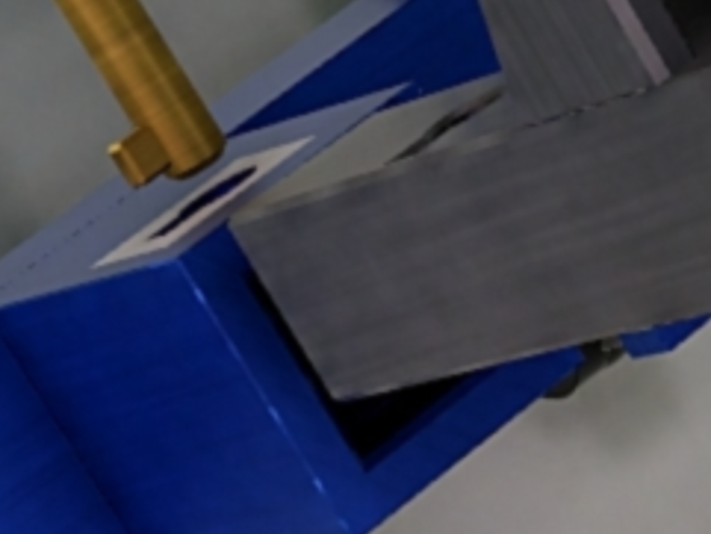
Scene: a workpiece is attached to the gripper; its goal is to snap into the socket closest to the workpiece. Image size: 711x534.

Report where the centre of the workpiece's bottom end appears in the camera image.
[354, 258]
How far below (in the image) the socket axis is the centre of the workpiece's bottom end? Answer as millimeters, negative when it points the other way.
-5.4
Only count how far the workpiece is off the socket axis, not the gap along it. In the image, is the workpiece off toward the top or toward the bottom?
Top
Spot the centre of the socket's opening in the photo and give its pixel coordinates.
[385, 310]
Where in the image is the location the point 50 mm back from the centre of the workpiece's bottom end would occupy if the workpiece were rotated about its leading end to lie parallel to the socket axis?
[645, 182]
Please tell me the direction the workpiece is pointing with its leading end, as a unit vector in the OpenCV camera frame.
[-0.53, 0.09, 0.85]
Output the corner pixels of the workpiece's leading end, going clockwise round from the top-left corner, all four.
[220, 221], [374, 110], [484, 294], [333, 407]
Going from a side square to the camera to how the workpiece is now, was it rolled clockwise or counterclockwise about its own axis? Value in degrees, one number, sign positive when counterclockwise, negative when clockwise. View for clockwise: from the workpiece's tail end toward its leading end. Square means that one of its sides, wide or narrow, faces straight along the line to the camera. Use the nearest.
17.4
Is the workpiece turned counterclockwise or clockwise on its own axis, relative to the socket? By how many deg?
Clockwise, 1.0 degrees
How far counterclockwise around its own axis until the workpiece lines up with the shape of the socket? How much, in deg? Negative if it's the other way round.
1.0
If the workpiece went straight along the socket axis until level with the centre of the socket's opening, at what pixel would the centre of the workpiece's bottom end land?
[295, 273]
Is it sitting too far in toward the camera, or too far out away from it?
Too far in toward the camera
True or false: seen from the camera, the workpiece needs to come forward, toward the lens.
False
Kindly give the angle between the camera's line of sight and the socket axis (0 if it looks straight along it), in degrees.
30.6 degrees
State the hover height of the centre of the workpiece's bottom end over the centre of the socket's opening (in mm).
11.1 mm
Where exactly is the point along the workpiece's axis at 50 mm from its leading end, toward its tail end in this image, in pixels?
[648, 173]
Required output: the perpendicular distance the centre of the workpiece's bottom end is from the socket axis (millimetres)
10.1 mm
